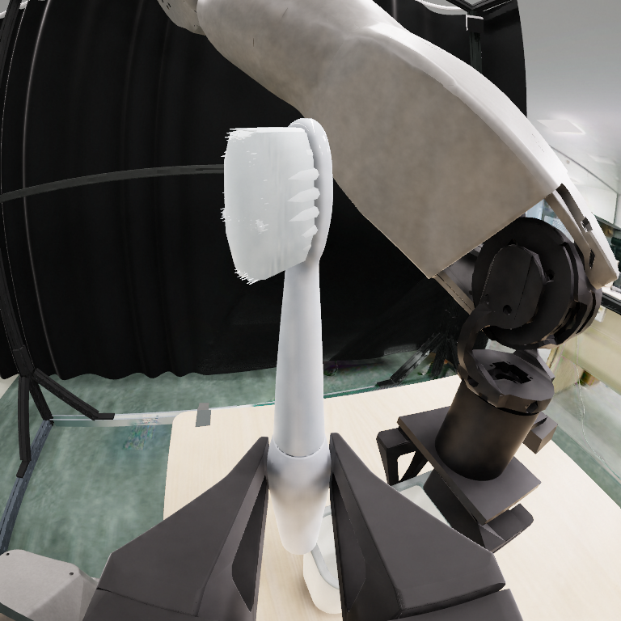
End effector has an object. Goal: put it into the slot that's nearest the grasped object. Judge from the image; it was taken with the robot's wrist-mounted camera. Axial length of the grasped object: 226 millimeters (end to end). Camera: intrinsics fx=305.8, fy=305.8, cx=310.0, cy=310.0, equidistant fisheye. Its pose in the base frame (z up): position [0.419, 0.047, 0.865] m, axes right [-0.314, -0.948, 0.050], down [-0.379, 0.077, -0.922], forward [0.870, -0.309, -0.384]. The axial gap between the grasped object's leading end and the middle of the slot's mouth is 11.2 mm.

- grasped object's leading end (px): (299, 539)
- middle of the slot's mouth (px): (340, 547)
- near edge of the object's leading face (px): (295, 554)
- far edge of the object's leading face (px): (302, 524)
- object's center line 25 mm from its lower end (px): (299, 531)
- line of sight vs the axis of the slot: 24°
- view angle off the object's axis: 12°
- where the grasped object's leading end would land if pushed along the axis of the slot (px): (298, 545)
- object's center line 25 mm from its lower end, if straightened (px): (300, 524)
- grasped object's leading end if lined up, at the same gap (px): (342, 541)
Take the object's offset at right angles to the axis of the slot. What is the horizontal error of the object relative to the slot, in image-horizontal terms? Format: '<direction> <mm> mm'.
left 29 mm
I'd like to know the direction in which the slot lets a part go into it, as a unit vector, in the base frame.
[0.00, 0.00, -1.00]
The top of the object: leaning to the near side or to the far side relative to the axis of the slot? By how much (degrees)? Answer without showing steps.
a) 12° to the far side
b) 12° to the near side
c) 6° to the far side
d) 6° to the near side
b
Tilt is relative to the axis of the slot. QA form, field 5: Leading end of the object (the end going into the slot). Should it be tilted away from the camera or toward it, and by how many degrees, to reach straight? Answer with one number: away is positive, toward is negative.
-12°
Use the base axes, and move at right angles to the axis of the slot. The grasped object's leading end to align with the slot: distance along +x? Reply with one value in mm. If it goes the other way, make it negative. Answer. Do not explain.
-11
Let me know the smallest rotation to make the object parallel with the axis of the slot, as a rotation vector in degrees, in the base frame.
[5, 11, 0]
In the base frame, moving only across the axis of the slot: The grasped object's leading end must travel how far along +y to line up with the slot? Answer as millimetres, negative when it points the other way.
-27
